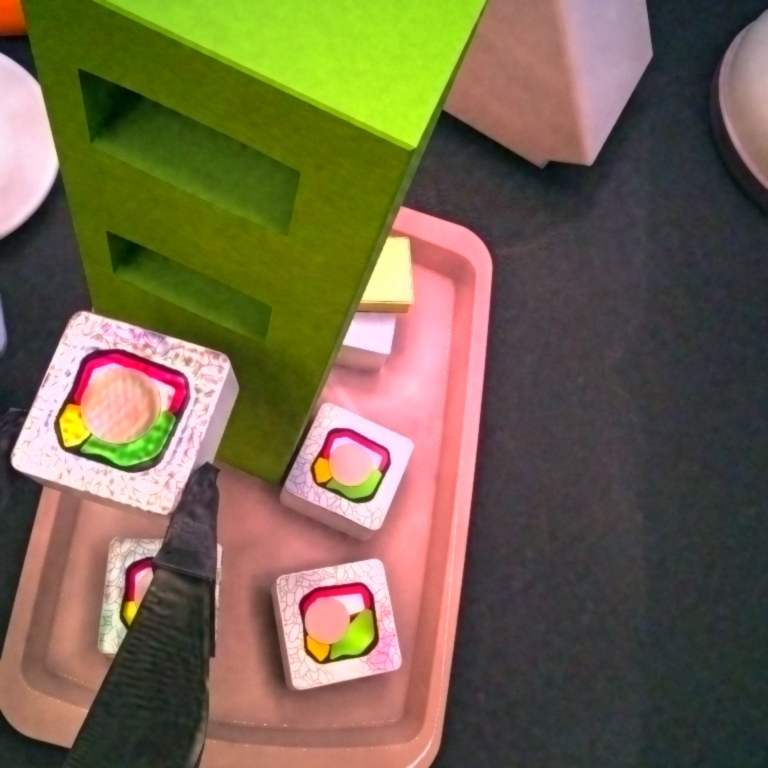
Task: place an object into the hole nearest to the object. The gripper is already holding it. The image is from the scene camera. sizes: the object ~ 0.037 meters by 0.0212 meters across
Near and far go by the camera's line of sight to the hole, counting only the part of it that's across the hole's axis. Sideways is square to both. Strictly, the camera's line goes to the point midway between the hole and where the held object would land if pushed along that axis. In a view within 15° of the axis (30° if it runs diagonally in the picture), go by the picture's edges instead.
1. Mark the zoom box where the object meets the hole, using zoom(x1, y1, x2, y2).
zoom(0, 160, 400, 560)
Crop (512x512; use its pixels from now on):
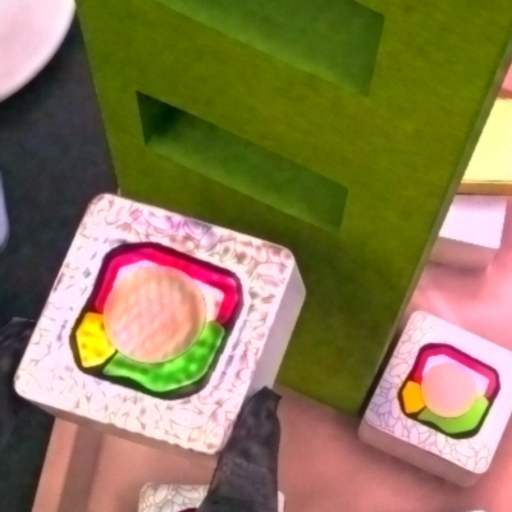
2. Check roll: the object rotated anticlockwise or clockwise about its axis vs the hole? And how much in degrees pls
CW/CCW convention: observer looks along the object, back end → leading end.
Anticlockwise, 7°
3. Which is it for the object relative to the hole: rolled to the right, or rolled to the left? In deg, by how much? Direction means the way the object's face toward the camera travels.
Left, 7°
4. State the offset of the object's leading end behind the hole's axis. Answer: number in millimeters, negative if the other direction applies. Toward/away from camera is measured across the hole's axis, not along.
+4.5
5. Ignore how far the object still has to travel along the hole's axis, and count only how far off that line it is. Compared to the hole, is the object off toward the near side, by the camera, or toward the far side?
Toward the far side, 4.5 mm.
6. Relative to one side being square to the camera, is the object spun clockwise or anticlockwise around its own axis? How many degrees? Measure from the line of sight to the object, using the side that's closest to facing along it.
Anticlockwise, 16°
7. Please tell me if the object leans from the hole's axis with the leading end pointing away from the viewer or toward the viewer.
Toward
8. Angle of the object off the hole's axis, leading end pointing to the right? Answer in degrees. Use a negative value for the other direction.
-7
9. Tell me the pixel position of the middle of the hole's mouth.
(242, 166)
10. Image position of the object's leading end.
(207, 237)
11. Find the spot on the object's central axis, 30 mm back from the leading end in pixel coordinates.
(144, 394)
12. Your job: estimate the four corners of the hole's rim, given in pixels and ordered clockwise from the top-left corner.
(135, 87), (349, 186), (338, 236), (145, 148)
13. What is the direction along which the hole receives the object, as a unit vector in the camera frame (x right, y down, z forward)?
[0.37, -0.85, 0.37]
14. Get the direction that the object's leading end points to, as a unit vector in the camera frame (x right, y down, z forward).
[0.29, -0.91, 0.28]
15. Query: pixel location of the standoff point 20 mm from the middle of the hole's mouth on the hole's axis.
(190, 260)
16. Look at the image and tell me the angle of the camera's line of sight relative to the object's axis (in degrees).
76°
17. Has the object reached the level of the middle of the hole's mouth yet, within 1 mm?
No
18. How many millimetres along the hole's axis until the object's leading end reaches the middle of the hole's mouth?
13.5 mm
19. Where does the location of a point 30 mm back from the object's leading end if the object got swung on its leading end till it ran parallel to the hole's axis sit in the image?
(126, 385)
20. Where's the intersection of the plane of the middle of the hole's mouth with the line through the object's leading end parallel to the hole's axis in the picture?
(241, 176)
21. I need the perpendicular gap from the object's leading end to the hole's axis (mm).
4.5 mm
